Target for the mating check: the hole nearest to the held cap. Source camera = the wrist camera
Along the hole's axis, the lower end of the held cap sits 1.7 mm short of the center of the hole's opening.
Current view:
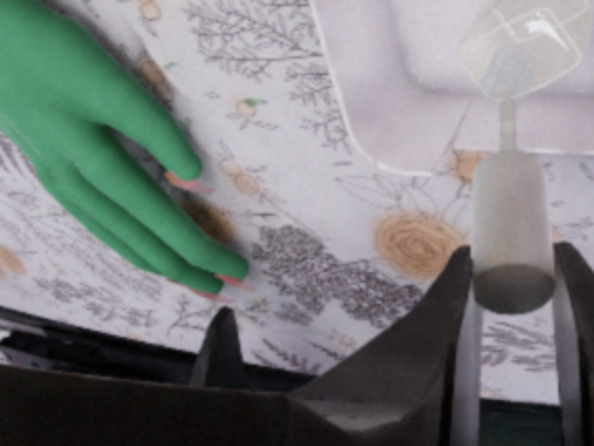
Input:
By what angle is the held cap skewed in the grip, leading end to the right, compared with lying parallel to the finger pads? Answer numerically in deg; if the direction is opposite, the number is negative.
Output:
0
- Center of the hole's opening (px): [502, 94]
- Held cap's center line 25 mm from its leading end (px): [509, 170]
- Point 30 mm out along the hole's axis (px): [469, 176]
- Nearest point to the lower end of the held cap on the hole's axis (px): [500, 98]
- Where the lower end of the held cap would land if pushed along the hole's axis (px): [508, 95]
